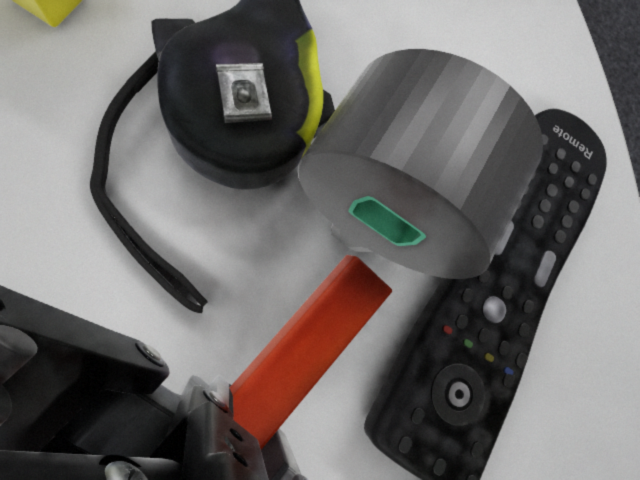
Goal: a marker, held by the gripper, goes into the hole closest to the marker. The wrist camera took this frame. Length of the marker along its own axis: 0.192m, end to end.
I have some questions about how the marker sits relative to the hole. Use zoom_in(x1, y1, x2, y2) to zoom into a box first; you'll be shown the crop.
zoom_in(190, 120, 550, 480)
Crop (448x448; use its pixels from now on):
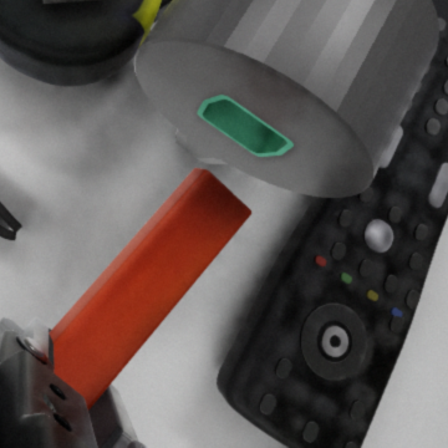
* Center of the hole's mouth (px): (242, 128)
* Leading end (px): (221, 191)
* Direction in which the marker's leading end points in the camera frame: [0.66, -0.73, 0.20]
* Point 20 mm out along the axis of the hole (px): (207, 186)
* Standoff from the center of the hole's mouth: 18.0 mm
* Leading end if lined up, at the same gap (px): (211, 180)
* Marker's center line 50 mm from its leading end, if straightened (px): (125, 354)
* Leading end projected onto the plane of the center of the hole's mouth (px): (251, 139)
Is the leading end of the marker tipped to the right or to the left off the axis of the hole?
Right
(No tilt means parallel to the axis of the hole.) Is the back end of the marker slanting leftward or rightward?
It slants leftward.
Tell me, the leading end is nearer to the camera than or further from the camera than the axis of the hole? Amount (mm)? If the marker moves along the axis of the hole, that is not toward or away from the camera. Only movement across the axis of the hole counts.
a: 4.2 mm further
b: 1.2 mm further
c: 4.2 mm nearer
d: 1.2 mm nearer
a
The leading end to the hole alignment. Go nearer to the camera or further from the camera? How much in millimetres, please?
Nearer, 4.2 mm
